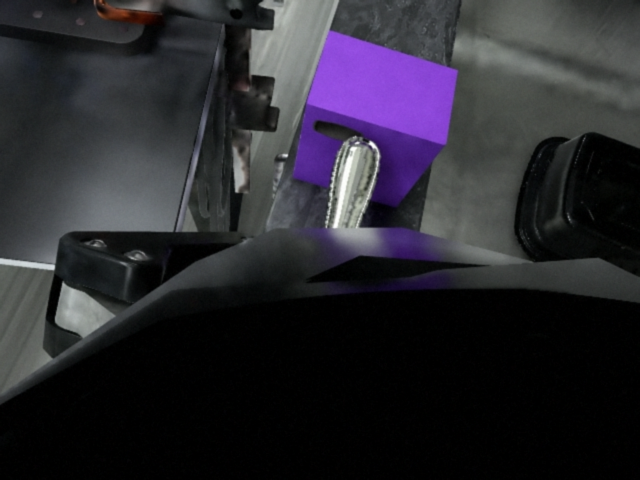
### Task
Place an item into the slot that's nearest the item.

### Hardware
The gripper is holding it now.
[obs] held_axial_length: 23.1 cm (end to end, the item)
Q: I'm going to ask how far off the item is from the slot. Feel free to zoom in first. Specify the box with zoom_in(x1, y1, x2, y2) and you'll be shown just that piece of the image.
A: zoom_in(280, 80, 440, 240)
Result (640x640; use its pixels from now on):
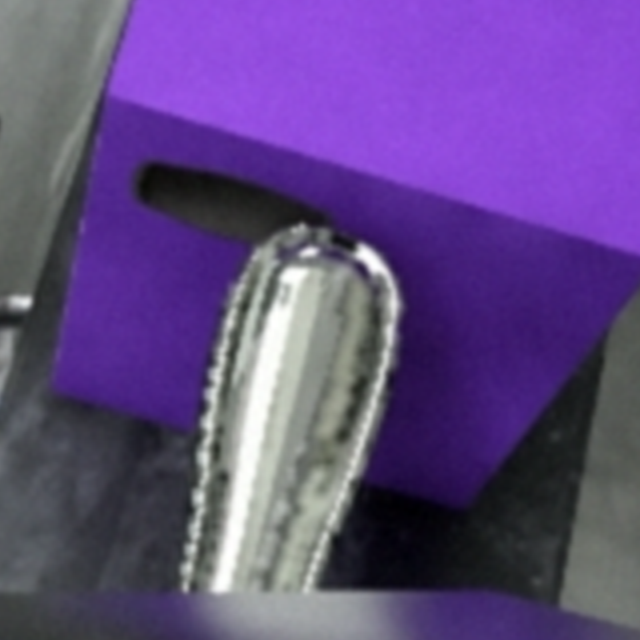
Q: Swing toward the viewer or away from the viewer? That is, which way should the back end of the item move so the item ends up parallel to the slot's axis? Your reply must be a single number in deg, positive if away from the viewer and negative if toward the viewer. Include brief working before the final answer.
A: If it were straight, the item would be seen about 55° from end-on
It's seen about 62° from end-on
Its back end leans 62 - 55 = 7° away from the viewer, so its leading end points toward the viewer
So: -7
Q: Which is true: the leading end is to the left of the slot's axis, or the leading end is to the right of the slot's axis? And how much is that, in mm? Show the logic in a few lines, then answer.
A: Leading end at (333, 237), slot at (232, 208)
Gap along the axis ≈ 1.7 mm
Pushed straight in, it lands at (336, 224)
Its miss has a component of 104.7 px to the right
Scale that way ≈ 8.78 px/mm
Offset = 104.7 / 8.78 = 11.9 mm
So: right, 11.9 mm
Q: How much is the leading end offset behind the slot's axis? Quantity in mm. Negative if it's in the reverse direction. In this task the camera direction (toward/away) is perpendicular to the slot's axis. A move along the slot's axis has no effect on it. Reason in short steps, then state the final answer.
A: Leading end at (333, 237), slot at (232, 208)
Gap along the axis ≈ 1.7 mm
Pushed straight in, it lands at (336, 224)
Its miss has a component of 10.3 px toward the viewer
Scale that way ≈ 5.25 px/mm
Offset = 10.3 / 5.25 = 2.0 mm
So: -2.0
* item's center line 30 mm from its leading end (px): (270, 481)
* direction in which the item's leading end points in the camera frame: [0.25, -0.94, 0.23]
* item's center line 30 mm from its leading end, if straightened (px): (277, 467)
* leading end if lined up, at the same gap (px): (229, 220)
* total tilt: 8°
